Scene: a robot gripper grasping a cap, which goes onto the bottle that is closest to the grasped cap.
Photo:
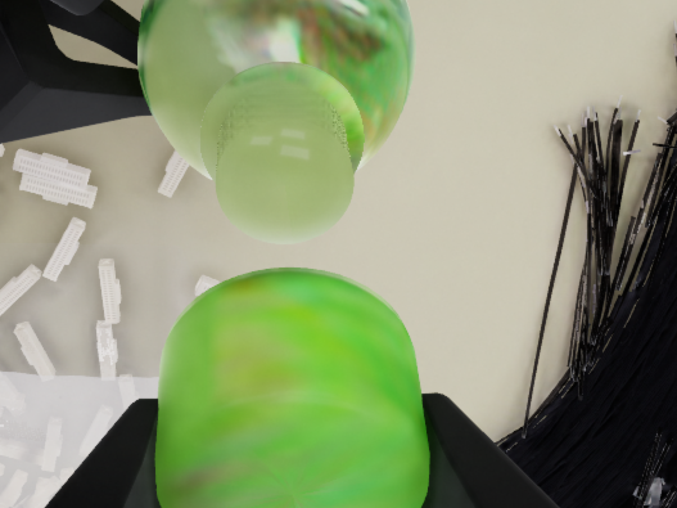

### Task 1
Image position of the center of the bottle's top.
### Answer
(284, 185)

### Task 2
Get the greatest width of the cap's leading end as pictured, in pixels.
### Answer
252

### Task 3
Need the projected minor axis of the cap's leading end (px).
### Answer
180

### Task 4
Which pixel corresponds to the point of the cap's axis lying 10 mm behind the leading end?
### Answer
(290, 426)

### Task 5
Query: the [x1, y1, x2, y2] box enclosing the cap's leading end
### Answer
[161, 266, 413, 445]

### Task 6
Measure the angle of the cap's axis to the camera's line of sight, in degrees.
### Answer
45.1

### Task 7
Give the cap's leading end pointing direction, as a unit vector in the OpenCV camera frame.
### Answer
[-0.02, -0.59, 0.80]

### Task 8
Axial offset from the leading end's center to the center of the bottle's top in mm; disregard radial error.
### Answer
59.6 mm

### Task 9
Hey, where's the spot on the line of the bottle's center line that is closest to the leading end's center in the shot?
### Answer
(294, 414)

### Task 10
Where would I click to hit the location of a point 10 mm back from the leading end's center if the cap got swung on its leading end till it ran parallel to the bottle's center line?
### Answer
(289, 418)

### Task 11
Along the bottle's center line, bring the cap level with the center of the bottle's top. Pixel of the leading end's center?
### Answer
(279, 143)

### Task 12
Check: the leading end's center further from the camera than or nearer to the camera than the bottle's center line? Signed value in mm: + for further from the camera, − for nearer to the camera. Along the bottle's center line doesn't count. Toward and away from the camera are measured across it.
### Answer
-8.0

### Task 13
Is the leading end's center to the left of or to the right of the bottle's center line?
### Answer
left

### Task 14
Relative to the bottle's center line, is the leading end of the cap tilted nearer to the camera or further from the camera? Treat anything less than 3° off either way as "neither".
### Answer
nearer

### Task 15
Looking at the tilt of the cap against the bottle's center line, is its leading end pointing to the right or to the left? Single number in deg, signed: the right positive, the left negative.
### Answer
0.0

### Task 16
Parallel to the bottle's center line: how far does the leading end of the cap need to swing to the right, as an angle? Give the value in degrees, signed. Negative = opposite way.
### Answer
0.0
